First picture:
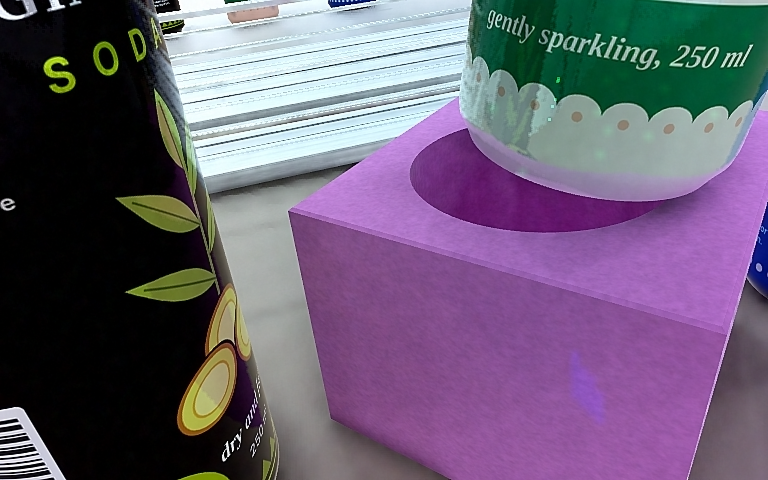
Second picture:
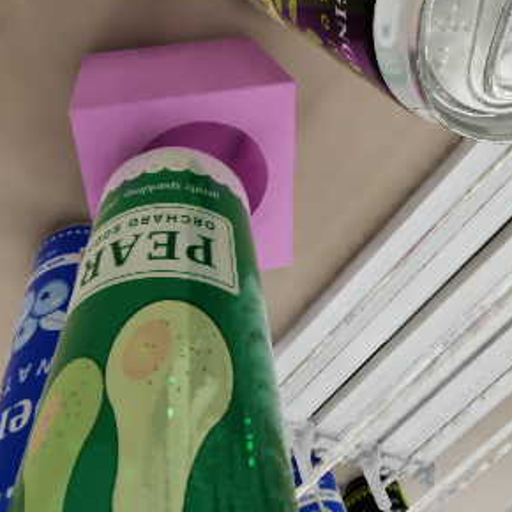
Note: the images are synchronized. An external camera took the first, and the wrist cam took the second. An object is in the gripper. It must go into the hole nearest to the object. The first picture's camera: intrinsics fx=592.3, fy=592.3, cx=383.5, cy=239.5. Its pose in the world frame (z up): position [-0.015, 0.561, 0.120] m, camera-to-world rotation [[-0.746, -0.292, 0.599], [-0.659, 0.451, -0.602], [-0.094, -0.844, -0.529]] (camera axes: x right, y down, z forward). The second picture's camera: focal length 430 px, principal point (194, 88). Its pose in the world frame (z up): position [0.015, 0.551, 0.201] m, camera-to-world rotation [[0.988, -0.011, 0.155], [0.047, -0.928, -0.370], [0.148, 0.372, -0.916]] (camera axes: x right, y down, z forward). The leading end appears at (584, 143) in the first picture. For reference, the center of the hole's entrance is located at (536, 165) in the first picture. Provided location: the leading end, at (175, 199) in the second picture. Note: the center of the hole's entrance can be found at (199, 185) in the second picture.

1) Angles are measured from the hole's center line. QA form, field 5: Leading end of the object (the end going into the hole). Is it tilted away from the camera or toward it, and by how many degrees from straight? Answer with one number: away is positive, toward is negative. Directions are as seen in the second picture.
-2°
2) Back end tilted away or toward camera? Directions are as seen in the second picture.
away
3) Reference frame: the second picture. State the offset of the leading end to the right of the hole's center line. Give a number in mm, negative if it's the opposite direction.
-9.8
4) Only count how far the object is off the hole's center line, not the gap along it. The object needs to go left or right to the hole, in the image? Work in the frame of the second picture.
Right
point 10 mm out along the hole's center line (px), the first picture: (538, 121)
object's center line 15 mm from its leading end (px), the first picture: (604, 70)
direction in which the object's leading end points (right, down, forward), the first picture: [-0.06, 0.82, 0.57]
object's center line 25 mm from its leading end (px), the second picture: (172, 251)
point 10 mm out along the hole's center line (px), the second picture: (203, 201)
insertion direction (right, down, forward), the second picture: [-0.15, -0.37, 0.92]
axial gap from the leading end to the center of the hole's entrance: 6.7 mm
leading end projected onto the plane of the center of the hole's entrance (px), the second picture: (173, 188)
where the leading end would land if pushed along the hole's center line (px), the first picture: (581, 174)
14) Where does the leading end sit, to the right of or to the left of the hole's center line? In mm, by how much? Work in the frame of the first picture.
9.2 mm right
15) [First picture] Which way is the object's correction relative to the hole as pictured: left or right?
Left
